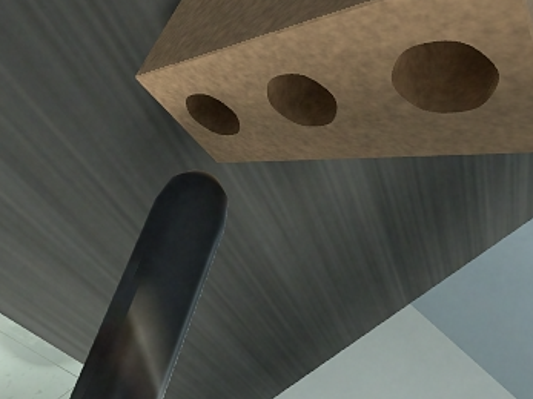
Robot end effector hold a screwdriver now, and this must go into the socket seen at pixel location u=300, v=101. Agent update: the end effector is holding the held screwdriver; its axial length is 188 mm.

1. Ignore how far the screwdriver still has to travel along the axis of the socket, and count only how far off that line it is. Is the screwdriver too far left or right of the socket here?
left
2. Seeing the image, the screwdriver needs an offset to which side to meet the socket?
The right
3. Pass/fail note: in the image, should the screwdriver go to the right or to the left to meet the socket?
To the right
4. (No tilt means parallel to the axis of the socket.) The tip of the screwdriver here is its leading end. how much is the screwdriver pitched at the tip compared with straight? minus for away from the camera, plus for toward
-9°
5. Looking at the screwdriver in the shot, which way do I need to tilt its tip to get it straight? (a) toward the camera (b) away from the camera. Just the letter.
a
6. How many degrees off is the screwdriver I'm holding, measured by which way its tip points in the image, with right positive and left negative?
-7°
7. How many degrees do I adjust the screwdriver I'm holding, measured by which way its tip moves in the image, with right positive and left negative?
7°
